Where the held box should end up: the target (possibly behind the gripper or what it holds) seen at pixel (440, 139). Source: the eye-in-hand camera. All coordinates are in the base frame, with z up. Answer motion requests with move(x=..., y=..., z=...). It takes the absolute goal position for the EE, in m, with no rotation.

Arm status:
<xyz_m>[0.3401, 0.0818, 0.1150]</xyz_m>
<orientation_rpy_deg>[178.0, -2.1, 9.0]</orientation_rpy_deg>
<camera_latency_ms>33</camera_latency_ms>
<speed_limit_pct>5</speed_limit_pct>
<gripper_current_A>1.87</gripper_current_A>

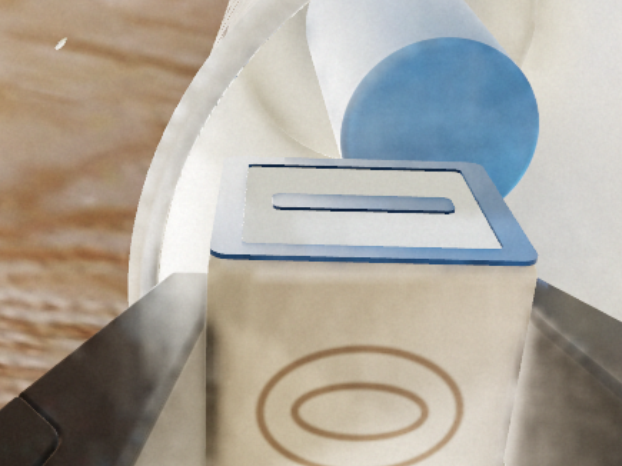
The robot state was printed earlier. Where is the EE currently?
[0.3401, 0.0818, 0.1150]
